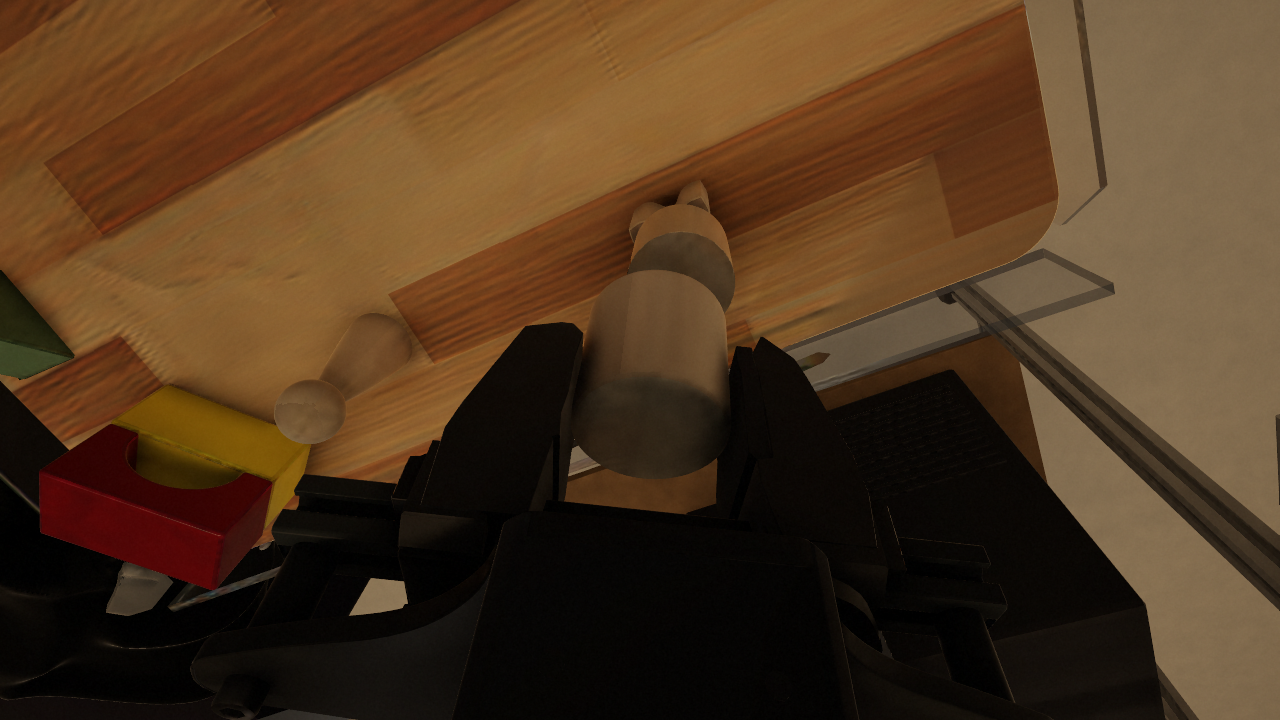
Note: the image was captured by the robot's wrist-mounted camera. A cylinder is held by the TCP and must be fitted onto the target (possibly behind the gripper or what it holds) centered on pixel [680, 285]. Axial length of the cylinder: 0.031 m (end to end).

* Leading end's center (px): (657, 323)
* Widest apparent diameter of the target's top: 110 px
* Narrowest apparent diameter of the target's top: 103 px
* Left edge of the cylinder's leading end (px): (590, 320)
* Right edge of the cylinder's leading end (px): (725, 326)
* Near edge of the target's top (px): (683, 231)
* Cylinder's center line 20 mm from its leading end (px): (652, 390)
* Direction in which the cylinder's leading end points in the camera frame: [0.07, -0.68, 0.73]
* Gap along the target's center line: 33 mm
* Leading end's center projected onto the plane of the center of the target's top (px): (662, 272)
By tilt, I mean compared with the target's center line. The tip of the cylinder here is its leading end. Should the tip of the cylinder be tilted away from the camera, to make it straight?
Yes
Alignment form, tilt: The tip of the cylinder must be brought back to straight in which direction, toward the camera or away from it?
The tip must be brought back 16° away from the camera.
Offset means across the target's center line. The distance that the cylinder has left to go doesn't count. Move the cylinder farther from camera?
Yes
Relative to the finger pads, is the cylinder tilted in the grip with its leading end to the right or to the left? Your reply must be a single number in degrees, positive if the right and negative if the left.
0
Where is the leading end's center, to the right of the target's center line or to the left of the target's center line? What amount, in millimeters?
5 mm left
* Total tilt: 16 degrees
